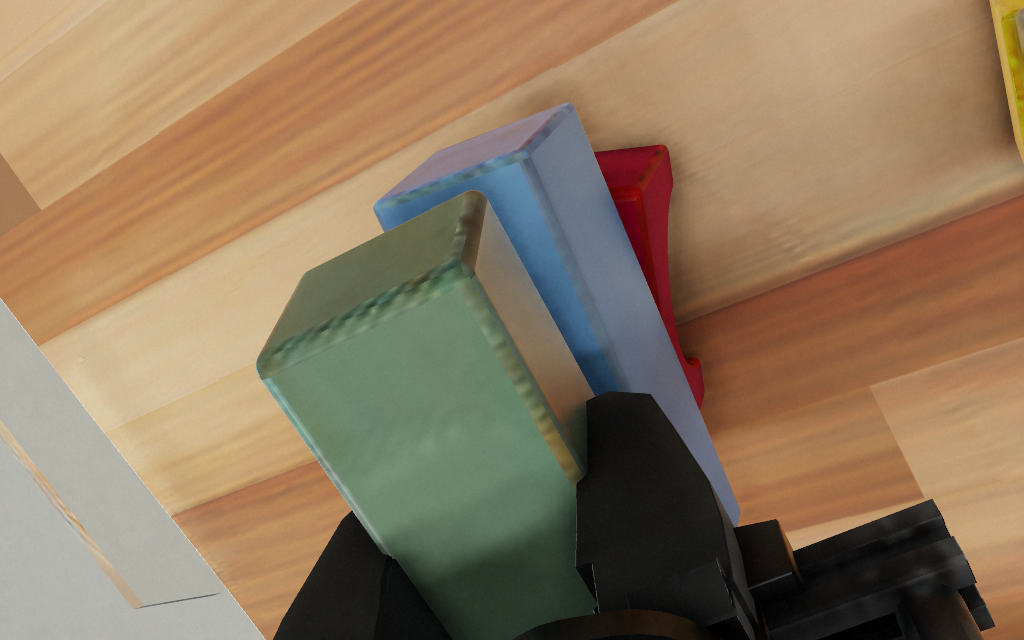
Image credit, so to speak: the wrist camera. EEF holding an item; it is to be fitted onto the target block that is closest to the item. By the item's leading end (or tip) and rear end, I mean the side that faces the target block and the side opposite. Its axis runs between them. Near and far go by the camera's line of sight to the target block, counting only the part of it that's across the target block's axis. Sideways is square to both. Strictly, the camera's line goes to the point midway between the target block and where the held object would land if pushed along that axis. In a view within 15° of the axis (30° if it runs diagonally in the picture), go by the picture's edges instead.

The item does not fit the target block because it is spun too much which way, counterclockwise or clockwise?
counterclockwise
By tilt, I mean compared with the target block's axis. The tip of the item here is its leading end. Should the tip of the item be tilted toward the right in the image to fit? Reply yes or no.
yes
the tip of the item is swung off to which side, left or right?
left
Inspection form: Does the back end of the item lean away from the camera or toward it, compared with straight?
The back end leans 9° toward the camera.
